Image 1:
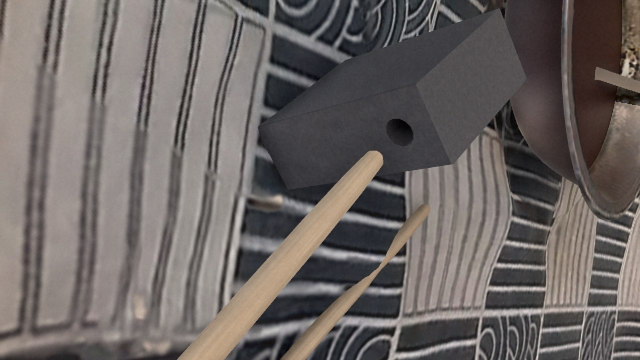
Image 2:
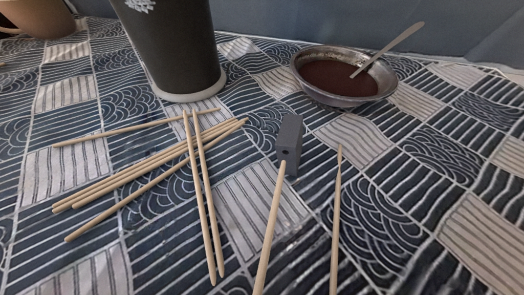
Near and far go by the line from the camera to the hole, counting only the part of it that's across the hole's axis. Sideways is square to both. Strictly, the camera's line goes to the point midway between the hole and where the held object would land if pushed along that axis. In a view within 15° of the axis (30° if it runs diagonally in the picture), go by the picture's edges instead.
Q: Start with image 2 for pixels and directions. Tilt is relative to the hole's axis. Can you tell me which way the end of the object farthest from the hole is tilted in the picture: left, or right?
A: Right
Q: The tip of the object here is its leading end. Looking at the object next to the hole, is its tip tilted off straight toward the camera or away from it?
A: Its tip is tilted off away from the camera.
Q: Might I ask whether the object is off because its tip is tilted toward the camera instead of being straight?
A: No
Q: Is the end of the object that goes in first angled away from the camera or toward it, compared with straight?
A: away
